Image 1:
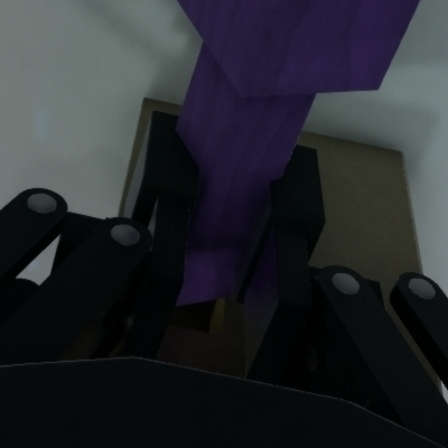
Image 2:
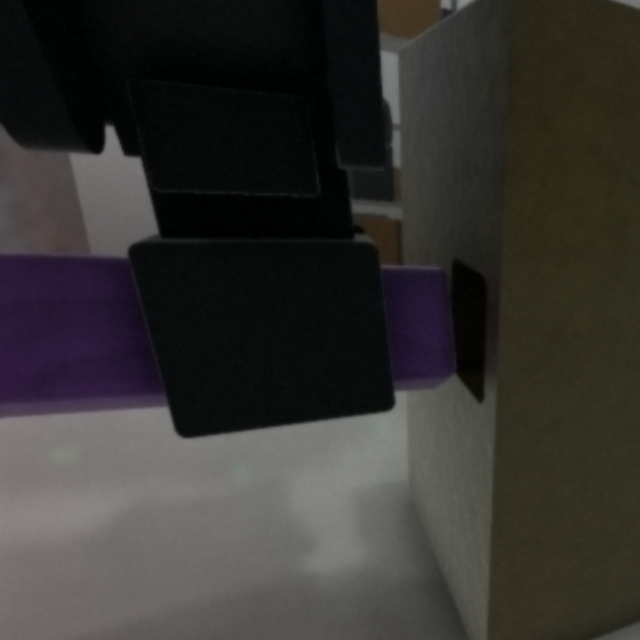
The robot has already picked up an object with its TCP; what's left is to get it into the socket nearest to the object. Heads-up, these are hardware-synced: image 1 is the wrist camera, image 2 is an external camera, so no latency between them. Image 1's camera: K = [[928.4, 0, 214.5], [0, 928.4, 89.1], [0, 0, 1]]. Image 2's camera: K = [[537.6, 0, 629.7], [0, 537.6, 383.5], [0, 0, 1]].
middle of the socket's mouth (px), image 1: [179, 286]
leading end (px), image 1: [183, 273]
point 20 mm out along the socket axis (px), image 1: [205, 192]
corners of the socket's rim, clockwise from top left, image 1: [139, 241], [228, 259], [222, 335], [125, 316]
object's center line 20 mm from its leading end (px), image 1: [218, 178]
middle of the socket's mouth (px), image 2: [467, 328]
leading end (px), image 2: [445, 331]
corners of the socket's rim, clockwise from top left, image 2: [451, 255], [487, 278], [483, 408], [451, 367]
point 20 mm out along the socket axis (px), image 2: [277, 334]
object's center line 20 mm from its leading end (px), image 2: [248, 335]
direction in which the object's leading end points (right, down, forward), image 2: [0.87, -0.07, 0.48]
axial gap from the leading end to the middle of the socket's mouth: 2.7 mm
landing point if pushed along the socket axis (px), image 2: [466, 330]
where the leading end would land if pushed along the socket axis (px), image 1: [179, 285]
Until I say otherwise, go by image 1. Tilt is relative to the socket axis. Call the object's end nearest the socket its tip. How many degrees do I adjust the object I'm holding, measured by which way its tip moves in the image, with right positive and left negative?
4°
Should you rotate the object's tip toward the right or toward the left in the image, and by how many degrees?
Toward the right, 4°
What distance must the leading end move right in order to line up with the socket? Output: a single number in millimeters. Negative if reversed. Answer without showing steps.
0.0
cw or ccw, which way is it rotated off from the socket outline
ccw
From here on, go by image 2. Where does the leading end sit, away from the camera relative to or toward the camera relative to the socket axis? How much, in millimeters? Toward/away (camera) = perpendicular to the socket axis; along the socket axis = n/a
0.2 mm away
